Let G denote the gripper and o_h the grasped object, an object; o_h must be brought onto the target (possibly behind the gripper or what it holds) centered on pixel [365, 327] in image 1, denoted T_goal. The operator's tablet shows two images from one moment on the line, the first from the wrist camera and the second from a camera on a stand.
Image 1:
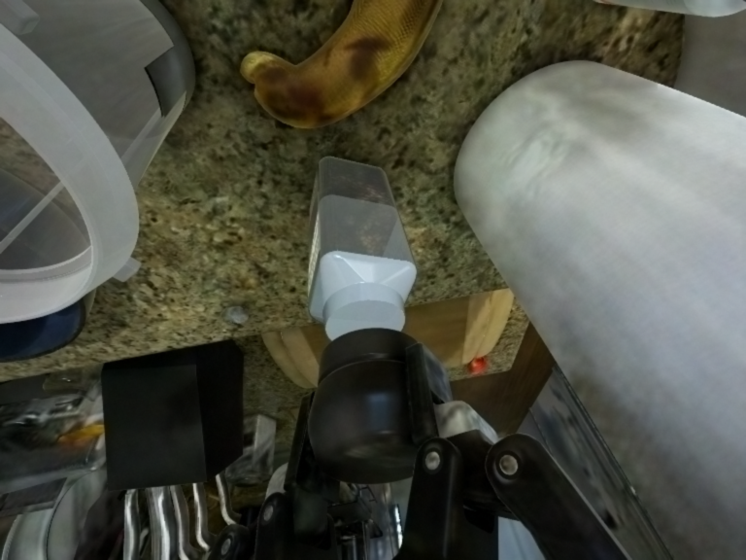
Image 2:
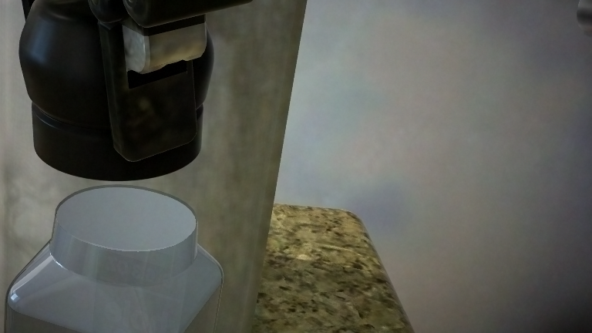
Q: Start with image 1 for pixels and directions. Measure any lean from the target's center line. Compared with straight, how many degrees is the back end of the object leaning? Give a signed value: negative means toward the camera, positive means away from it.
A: -4°

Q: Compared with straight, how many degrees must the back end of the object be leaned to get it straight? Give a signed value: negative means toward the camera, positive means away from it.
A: +4°

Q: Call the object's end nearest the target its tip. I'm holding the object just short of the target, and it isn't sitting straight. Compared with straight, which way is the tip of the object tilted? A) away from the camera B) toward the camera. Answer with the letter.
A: A

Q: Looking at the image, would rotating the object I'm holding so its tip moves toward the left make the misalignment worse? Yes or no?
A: No

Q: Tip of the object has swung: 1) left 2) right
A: 2

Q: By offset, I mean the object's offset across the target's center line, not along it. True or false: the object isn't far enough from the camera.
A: True

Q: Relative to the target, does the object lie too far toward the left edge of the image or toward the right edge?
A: It lies too far toward the right edge.
